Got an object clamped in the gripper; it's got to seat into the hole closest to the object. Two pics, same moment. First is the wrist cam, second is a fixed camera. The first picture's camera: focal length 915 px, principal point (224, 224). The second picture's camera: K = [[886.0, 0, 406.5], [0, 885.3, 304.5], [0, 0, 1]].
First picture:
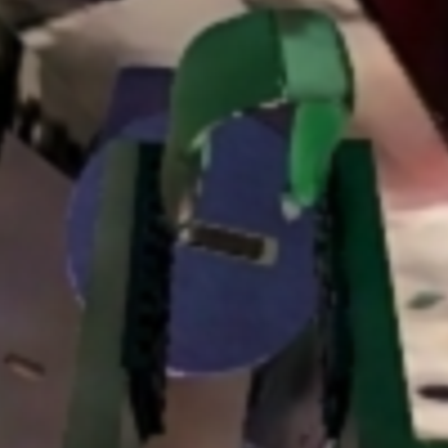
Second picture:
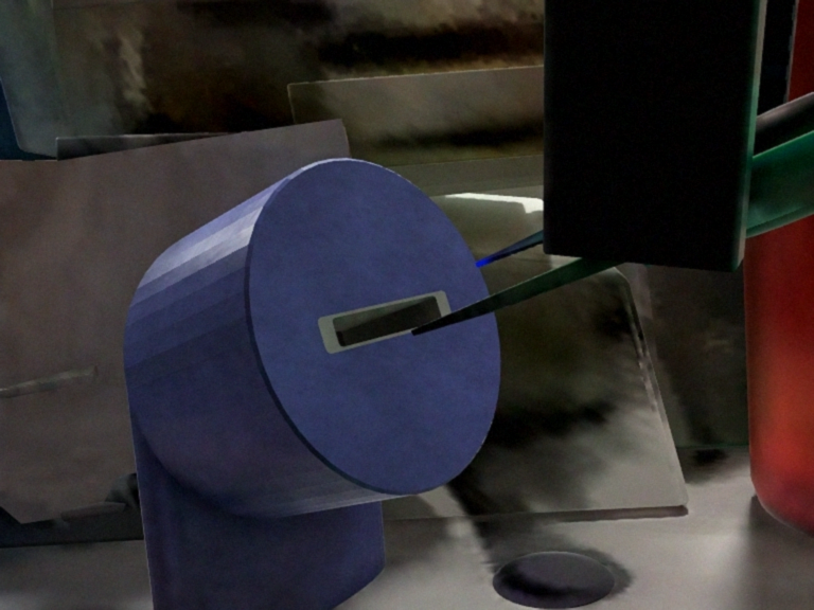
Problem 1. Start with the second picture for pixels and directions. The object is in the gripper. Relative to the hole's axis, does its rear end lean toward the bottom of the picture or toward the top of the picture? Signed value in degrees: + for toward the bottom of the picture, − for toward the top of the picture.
-2
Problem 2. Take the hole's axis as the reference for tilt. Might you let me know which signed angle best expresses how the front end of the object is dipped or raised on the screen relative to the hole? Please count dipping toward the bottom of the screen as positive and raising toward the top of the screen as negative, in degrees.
+2°
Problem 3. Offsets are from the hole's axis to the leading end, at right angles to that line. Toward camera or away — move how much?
4.4 mm away from the camera.
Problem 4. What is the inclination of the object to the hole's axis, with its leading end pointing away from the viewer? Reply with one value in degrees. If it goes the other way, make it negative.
-6
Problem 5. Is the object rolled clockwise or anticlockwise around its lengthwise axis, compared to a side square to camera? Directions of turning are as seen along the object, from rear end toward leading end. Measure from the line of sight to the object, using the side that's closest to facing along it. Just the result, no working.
anticlockwise
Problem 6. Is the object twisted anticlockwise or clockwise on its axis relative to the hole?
anticlockwise
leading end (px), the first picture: (232, 229)
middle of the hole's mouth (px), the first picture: (203, 236)
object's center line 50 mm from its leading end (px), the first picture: (242, 187)
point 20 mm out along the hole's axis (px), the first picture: (213, 223)
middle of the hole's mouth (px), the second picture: (390, 319)
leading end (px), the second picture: (442, 298)
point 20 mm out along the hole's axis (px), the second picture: (471, 290)
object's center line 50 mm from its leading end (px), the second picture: (727, 182)
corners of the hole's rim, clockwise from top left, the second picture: (331, 318), (434, 295), (442, 320), (340, 347)
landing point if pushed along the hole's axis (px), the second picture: (374, 323)
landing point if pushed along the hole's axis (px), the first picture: (222, 240)
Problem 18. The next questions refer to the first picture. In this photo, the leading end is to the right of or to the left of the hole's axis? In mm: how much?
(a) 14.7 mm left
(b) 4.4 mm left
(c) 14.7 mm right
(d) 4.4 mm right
d
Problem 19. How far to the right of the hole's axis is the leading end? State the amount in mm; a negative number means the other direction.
4.4
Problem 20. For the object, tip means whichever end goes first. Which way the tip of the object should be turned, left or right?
It should be turned to the left.
